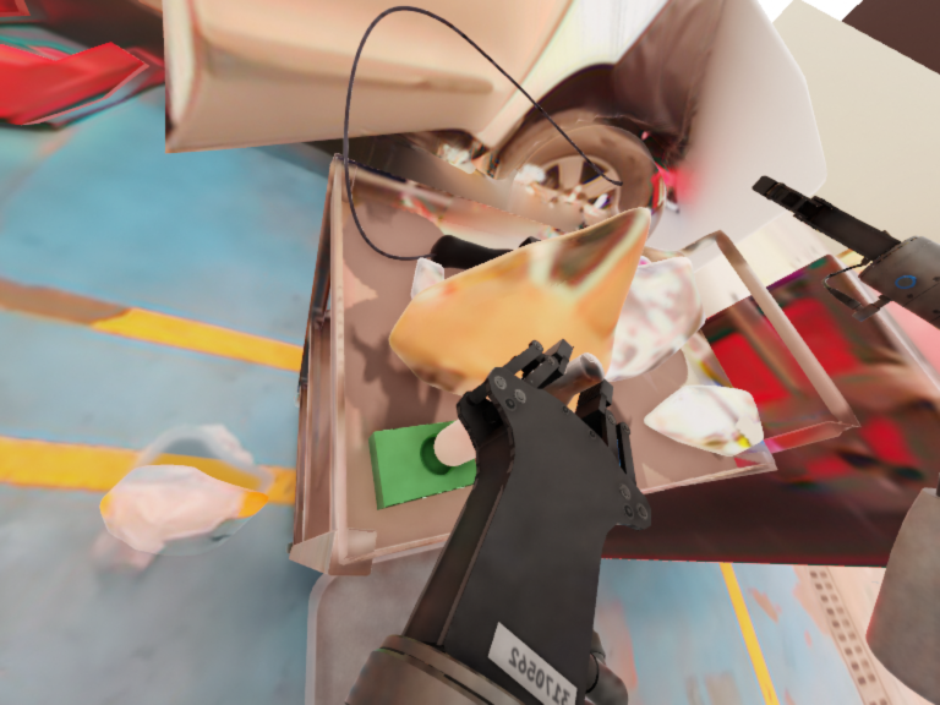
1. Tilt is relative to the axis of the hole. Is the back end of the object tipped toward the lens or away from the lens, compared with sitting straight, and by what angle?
Away from the lens, 5°
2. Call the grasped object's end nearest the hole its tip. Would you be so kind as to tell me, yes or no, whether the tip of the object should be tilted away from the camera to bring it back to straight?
Yes
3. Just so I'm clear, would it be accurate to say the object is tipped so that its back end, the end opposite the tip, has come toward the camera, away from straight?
No
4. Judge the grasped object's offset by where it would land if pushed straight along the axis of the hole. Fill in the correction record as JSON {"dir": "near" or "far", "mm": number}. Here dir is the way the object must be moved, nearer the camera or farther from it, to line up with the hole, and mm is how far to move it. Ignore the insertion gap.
{"dir": "near", "mm": 10.8}
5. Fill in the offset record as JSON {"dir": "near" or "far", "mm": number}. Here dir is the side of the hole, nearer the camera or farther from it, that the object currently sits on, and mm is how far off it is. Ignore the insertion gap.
{"dir": "far", "mm": 10.8}
